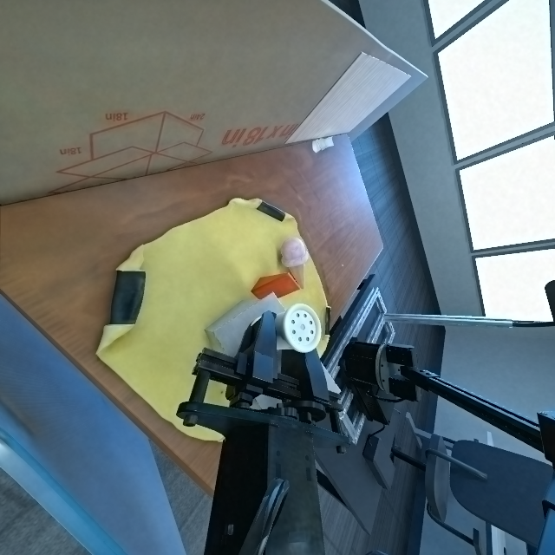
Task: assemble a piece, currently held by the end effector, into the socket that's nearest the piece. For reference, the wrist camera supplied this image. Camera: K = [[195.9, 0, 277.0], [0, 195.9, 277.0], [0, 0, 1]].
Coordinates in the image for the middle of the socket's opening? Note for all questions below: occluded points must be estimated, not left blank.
(264, 336)

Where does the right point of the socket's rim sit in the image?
(283, 336)

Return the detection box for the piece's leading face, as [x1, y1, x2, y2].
[248, 316, 280, 353]

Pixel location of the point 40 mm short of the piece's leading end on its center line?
(294, 328)

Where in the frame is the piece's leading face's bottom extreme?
(265, 353)

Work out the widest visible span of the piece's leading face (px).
38 px

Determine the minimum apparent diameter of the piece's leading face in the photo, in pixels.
32 px

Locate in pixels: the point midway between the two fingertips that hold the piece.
(278, 326)

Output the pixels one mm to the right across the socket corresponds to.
1.2

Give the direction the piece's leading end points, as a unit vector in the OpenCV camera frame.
[-0.54, 0.32, 0.78]

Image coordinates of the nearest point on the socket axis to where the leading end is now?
(266, 336)

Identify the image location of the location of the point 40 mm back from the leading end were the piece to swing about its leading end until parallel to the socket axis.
(276, 333)

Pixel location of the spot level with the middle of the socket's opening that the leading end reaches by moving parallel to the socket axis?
(263, 334)

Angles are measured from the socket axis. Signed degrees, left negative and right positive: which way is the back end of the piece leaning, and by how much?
+20°

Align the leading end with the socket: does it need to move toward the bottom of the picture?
Yes

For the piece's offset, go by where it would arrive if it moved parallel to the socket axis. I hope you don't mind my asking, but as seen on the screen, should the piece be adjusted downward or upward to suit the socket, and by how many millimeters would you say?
Downward, 2 mm

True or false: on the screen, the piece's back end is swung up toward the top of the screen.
True
